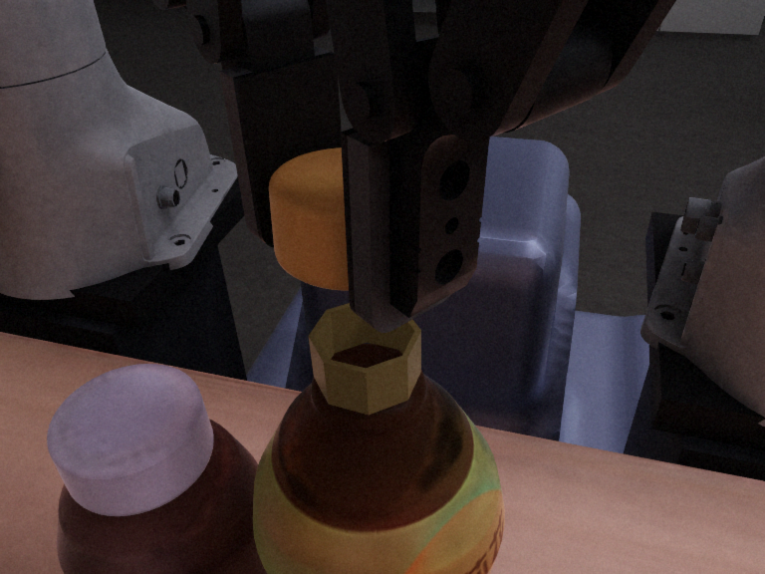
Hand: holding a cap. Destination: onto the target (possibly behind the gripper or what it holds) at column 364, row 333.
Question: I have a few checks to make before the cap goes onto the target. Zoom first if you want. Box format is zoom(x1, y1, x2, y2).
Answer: zoom(210, 140, 460, 390)
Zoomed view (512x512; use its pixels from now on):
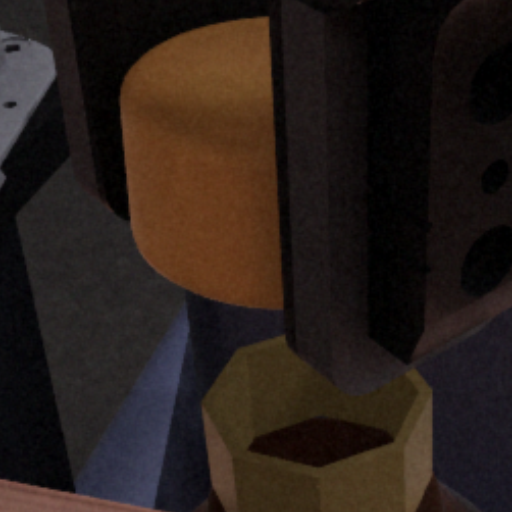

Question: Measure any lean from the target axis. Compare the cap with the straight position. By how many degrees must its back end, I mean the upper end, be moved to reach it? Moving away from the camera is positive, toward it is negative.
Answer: -1.5°

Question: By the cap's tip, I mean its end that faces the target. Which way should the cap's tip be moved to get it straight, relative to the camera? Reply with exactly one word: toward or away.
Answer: away

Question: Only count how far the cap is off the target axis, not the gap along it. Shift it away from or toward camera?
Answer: Away

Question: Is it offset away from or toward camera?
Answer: Toward

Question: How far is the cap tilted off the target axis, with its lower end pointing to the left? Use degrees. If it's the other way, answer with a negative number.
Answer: 2.3

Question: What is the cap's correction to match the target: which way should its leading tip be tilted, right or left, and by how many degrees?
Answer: Right, 2.3 degrees

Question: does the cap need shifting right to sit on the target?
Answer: yes

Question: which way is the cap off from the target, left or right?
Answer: left
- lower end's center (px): x=288, y=225
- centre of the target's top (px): x=316, y=396
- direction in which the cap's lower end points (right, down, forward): [-0.01, 0.82, 0.57]
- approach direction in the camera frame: [0.03, 0.80, 0.60]
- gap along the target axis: 23 mm
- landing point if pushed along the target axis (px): x=301, y=402
